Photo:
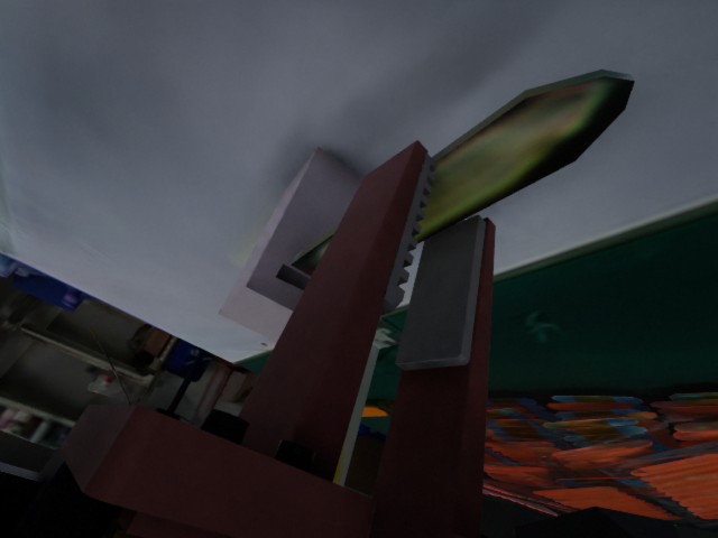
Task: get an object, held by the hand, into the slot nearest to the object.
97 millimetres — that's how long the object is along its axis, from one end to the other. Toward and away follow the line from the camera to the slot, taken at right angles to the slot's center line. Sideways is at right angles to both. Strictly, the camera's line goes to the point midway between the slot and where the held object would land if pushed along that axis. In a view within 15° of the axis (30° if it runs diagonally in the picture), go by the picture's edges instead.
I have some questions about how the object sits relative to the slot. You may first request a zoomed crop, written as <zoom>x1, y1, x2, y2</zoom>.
<zoom>220, 120, 470, 370</zoom>
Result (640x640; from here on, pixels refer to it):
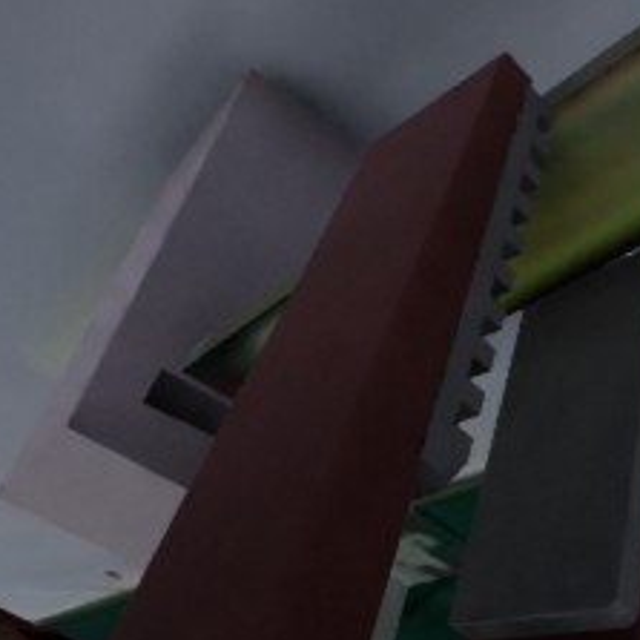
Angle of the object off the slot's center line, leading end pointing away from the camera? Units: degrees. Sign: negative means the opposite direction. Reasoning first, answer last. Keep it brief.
If it were straight, the object would be seen about 33° from end-on
It's seen about 45° from end-on
Its tail end leans 45 - 33 = 12° away from the camera, so its leading end points toward the camera
Final answer: -12
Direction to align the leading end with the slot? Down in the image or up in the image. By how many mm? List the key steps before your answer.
Leading end at (238, 394), slot at (212, 418)
Gap along the axis ≈ 8.6 mm
Pushed straight in, it lands at (211, 414)
Its miss has a component of 3.9 px up in the image
Scale that way ≈ 6.98 px/mm
Offset = 3.9 / 6.98 = 0.6 mm
Final answer: Down, 0.6 mm
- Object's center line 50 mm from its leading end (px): (532, 210)
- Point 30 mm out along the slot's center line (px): (318, 340)
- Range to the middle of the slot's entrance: 13.3 cm
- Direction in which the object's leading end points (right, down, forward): [-0.68, 0.39, 0.62]
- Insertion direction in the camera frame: [-0.54, 0.34, 0.77]
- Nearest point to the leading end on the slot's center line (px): (238, 399)
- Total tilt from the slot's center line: 12°
